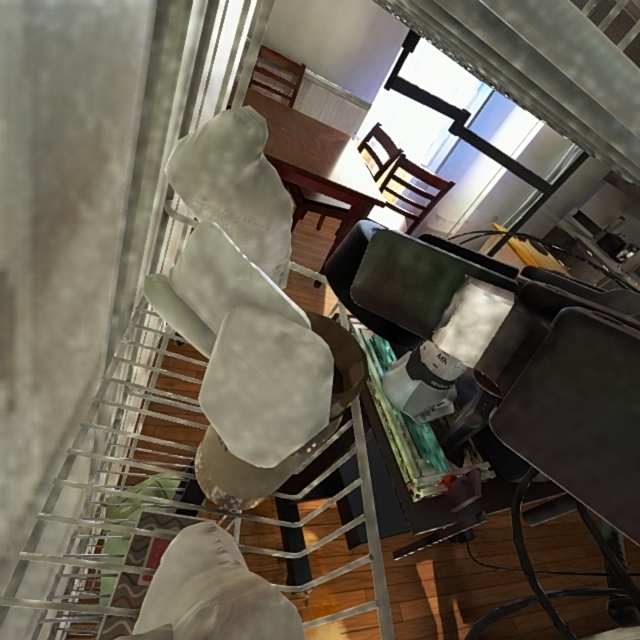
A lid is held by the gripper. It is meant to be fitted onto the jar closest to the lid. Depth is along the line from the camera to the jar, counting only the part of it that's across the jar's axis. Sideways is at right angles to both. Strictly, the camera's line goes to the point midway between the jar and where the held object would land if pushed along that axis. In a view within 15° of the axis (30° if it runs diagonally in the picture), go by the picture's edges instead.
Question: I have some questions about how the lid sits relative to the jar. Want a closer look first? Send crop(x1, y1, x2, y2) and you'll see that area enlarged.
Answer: crop(230, 200, 520, 490)
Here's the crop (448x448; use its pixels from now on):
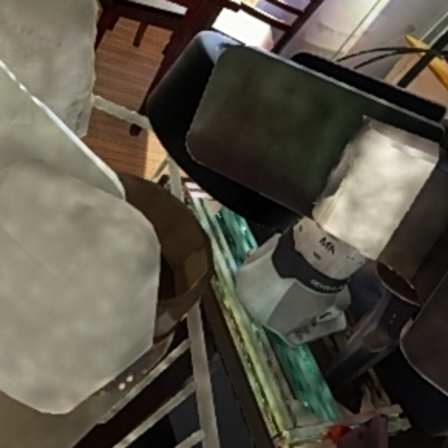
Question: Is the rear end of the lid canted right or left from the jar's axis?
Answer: right
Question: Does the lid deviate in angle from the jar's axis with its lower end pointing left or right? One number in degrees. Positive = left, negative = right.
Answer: 5
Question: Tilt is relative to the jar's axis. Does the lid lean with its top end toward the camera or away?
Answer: away
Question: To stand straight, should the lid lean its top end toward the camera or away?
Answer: toward
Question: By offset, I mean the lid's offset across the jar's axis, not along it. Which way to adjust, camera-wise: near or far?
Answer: Near.
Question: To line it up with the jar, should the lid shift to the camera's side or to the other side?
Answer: the camera's side
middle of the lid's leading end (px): [223, 155]
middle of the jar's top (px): [143, 233]
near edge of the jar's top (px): [104, 284]
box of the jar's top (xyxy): [65, 172, 215, 306]
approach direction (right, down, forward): [-0.44, 0.65, 0.62]
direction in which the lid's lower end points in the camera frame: [-0.57, 0.67, 0.47]
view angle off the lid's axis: 70°
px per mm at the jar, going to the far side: 2.9
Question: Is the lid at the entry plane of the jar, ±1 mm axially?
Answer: no
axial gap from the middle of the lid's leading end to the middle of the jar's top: 20.3 mm
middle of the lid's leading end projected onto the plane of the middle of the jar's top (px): [181, 210]
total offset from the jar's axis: 16.2 mm
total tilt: 11°
